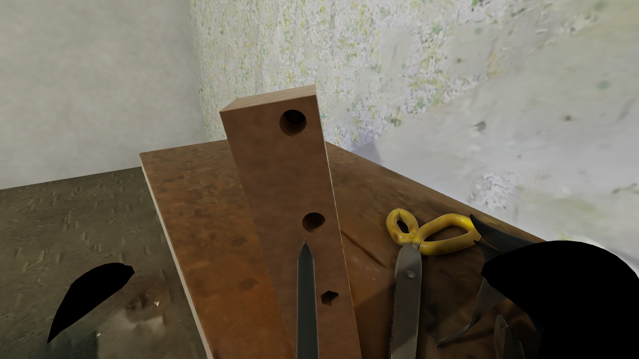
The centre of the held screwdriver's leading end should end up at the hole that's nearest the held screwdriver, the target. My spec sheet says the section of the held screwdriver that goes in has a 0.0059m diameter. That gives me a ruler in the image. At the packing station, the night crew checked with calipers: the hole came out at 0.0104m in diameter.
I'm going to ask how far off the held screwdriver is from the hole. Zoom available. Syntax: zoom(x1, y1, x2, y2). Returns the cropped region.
zoom(220, 190, 330, 300)
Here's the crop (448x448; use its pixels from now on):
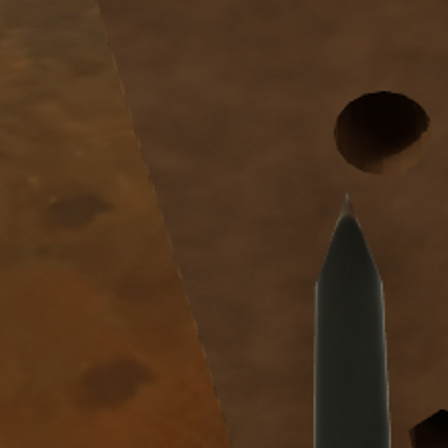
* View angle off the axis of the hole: 32 degrees
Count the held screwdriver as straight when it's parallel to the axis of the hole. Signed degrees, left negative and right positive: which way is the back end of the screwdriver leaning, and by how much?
+2°
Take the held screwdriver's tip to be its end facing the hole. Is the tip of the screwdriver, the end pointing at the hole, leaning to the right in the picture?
No
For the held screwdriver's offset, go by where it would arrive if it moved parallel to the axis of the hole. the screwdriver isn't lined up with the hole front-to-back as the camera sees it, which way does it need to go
back, away from the camera
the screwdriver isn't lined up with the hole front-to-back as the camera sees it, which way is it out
forward, toward the camera
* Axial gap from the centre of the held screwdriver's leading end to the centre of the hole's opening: 12.9 mm
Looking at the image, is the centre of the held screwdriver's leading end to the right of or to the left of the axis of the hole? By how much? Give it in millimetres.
3.6 mm left
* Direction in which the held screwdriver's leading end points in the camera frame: [-0.06, -0.54, 0.84]
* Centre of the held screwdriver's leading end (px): (346, 192)
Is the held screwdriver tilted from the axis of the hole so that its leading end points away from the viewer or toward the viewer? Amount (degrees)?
9 degrees toward
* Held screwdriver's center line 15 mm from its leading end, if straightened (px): (343, 293)
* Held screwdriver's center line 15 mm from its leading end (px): (350, 312)
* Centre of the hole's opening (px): (383, 133)
